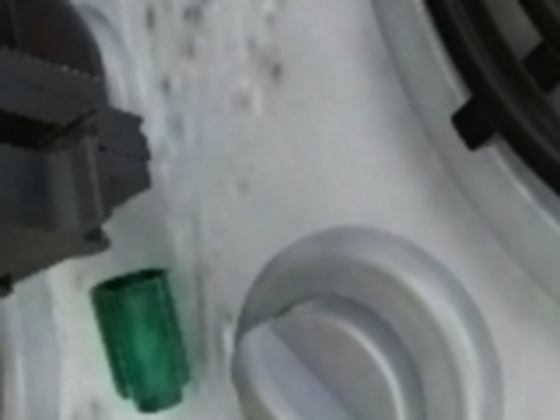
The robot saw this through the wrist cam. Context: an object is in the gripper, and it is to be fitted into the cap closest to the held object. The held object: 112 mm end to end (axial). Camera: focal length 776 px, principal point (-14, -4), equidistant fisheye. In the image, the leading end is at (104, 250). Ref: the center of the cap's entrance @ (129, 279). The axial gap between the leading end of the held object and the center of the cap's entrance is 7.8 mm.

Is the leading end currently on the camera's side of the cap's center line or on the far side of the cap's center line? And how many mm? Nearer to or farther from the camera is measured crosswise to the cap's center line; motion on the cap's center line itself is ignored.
Unclear from this view: probably between 13 mm to the camera's side and 3 mm to the far side. I'd look again from closer, or from another side.
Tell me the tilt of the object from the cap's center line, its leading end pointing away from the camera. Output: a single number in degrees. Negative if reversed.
-8.3
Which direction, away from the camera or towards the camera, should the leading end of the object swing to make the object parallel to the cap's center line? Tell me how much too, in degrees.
away, 8.3°
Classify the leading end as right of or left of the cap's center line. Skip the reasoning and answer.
left
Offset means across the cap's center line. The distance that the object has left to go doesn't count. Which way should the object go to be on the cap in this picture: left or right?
right
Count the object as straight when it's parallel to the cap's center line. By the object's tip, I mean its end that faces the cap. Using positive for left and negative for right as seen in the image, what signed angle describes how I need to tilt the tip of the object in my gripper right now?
11.8°
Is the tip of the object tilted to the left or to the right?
The tip is tilted to the right.
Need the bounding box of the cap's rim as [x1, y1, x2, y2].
[94, 268, 163, 290]
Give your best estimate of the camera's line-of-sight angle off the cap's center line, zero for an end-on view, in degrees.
79.4°
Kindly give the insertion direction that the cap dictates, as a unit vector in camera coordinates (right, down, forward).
[0.24, 0.95, -0.21]
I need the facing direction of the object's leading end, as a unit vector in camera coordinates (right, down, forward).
[0.41, 0.84, -0.36]
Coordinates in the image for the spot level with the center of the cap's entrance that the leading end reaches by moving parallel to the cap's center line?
(114, 289)
